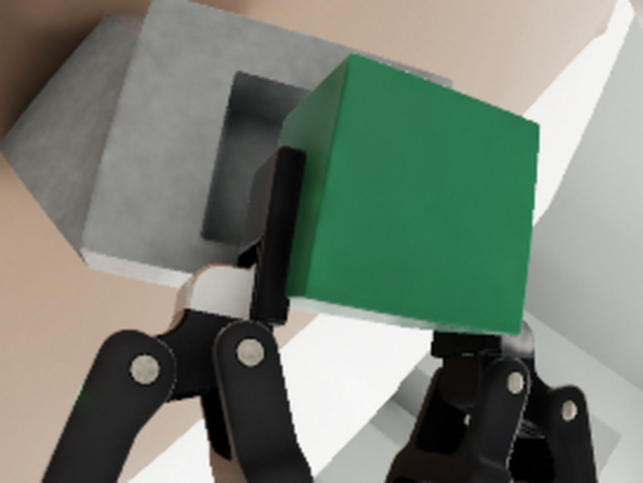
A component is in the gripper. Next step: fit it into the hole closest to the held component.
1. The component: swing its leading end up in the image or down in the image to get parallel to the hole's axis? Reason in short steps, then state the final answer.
Leading end at (348,227)
30 mm back along its center line: (399,211)
If it were straight, that would be at (395,197)
The difference has a component of 13.4 px down in the image
At about 4.3 px/mm, that's 13.4 / 4.3 = 3.1 mm
Its back end leans asin(3.1 / 30) = 6° that way, so its leading end points up in the image
So: Down

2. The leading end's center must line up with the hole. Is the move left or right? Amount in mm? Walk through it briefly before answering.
Leading end at (348,227), hole at (304,170)
Gap along the axis ≈ 5.6 mm
Pushed straight in, it lands at (341,231)
Its miss has a component of 38.7 px right
Scale that way ≈ 3.43 px/mm
Offset = 38.7 / 3.43 = 11.3 mm
So: Left, 11.3 mm

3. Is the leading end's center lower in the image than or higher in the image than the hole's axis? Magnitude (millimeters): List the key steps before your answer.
Leading end at (348,227), hole at (304,170)
Gap along the axis ≈ 5.6 mm
Pushed straight in, it lands at (341,231)
Its miss has a component of 56.6 px down in the image
Scale that way ≈ 3.44 px/mm
Offset = 56.6 / 3.44 = 16.5 mm
So: Lower, 16.5 mm

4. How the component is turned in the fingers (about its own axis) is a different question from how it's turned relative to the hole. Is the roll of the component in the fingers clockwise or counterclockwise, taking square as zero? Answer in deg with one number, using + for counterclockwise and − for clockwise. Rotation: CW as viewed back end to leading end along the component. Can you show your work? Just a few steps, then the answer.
Across its leading end, its midline runs from (333,315) to (363,143)
Square in the fingers, that would run from (334,315) to (362,143)
So it's rolled about 1° clockwise
So: -1
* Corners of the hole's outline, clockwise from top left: (235,70), (393,113), (378,273), (200,238)
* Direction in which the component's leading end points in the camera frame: [-0.41, 0.21, 0.89]
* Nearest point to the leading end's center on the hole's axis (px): (310,164)
